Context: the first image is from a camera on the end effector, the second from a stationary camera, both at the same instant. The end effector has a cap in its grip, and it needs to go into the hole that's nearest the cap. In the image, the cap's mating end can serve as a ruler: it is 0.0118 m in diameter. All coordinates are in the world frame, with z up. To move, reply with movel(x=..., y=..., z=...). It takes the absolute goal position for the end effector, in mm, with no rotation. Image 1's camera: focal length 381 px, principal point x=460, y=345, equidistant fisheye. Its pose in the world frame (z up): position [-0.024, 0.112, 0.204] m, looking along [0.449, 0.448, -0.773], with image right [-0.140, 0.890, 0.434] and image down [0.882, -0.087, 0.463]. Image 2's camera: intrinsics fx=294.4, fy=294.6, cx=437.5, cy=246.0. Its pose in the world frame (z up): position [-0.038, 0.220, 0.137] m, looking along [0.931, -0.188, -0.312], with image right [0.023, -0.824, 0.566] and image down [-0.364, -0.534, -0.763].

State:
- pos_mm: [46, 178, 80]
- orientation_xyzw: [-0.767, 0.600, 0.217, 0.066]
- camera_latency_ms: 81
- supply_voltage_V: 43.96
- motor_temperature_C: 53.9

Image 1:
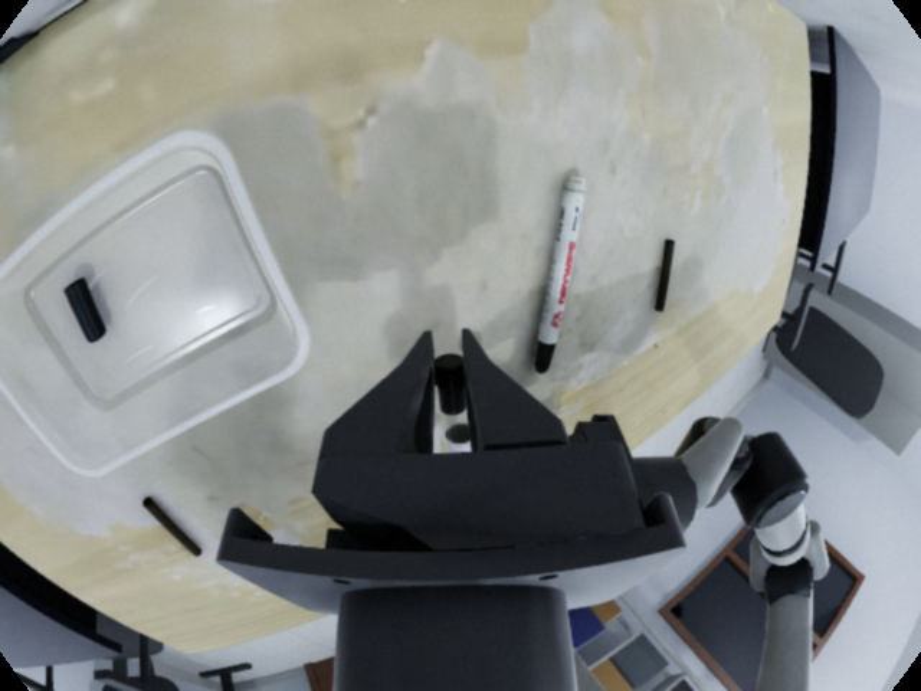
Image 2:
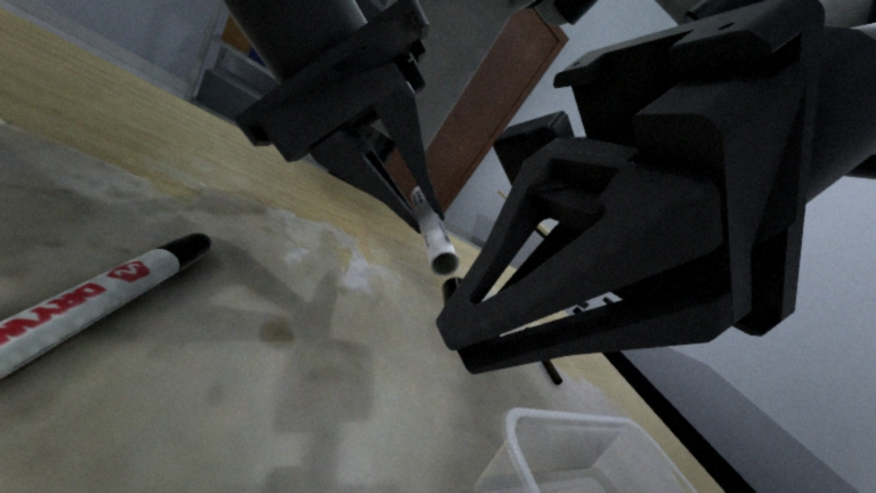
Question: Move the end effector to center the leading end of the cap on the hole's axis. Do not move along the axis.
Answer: movel(x=46, y=180, z=81)
